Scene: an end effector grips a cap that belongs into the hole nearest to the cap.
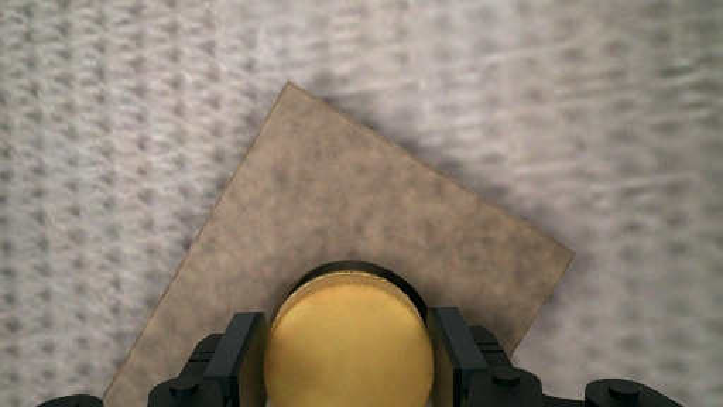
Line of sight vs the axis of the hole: 15.3°
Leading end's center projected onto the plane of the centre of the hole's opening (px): (350, 345)
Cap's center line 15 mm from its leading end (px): (349, 365)

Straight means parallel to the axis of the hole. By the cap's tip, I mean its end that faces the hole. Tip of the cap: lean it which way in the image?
Right
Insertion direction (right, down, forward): [0.14, 0.00, 0.99]
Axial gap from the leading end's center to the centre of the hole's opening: 4.3 mm
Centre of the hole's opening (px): (350, 348)
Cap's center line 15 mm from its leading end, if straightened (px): (337, 363)

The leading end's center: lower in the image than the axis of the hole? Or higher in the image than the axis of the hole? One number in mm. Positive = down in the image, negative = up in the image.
-0.8

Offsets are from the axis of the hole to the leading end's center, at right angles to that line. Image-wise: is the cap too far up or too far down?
Too far up
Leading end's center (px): (348, 348)

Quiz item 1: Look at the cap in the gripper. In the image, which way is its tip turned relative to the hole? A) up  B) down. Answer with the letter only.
A

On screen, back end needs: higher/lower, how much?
Higher, 2.1°
